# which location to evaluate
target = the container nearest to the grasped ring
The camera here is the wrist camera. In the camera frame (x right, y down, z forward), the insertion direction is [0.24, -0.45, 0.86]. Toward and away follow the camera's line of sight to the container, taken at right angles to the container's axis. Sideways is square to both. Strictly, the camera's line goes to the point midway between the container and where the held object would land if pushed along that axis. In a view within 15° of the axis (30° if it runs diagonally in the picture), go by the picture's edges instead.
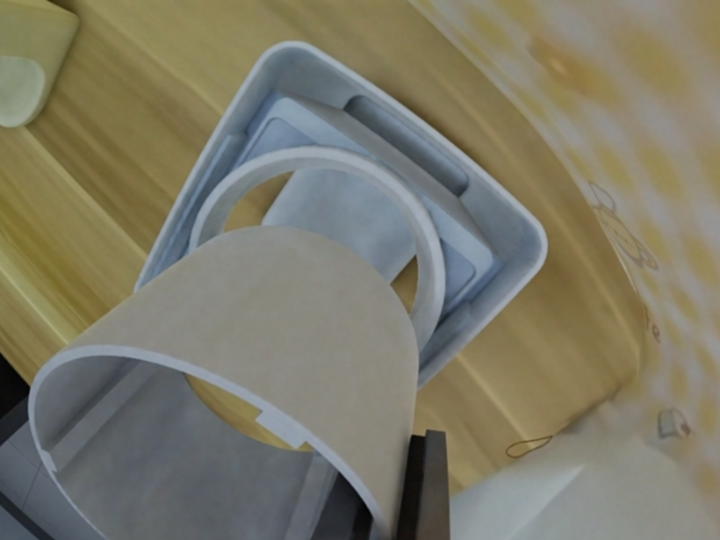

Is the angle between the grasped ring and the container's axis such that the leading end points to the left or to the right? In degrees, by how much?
Right, 0.3°

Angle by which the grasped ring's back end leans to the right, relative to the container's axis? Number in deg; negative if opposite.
-0.3

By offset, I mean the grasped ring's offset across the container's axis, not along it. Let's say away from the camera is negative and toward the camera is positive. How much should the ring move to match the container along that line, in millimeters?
+22.1 mm

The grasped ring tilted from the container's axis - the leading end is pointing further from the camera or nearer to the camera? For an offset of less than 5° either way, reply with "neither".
neither

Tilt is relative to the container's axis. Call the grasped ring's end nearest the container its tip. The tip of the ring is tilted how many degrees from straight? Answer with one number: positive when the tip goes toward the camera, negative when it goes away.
+3.9°
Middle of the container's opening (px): (314, 276)
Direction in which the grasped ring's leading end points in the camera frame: [0.27, -0.49, 0.82]
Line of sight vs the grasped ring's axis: 38.2°
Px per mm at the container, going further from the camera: 3.0
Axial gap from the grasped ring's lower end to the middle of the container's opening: 15.3 mm
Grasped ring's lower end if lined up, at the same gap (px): (302, 294)
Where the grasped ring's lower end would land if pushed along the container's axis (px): (293, 335)
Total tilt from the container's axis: 3.9°
